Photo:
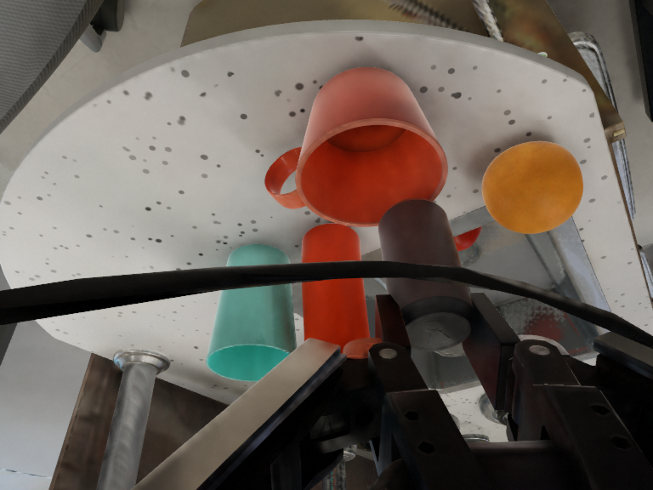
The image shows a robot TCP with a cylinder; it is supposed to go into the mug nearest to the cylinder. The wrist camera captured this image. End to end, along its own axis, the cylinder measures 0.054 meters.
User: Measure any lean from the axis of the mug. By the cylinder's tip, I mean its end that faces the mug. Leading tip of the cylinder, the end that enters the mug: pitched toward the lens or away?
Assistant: Away
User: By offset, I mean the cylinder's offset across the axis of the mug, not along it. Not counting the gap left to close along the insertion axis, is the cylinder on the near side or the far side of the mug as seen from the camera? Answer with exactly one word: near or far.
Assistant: far
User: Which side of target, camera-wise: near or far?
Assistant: Far.
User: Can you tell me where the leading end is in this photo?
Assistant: [411, 219]
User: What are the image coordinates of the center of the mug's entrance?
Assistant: [371, 180]
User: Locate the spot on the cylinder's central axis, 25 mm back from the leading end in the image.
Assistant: [421, 265]
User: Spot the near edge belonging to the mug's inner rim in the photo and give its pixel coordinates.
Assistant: [360, 125]
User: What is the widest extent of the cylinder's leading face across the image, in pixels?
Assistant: 62
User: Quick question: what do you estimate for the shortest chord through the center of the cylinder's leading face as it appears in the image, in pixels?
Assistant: 44
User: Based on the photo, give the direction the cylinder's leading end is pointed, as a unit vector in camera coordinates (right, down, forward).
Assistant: [-0.02, -0.71, 0.70]
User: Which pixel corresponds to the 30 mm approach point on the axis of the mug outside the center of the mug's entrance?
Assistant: [378, 242]
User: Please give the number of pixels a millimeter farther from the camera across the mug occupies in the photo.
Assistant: 1.8
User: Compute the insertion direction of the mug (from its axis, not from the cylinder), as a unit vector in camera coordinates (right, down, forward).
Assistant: [-0.03, -0.80, 0.60]
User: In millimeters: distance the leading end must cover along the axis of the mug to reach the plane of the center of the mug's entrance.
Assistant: 6.7 mm
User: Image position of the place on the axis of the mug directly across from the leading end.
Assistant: [372, 193]
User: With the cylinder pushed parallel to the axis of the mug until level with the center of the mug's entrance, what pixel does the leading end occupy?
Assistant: [409, 207]
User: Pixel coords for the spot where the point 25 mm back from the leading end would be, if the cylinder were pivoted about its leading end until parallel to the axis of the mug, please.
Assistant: [420, 271]
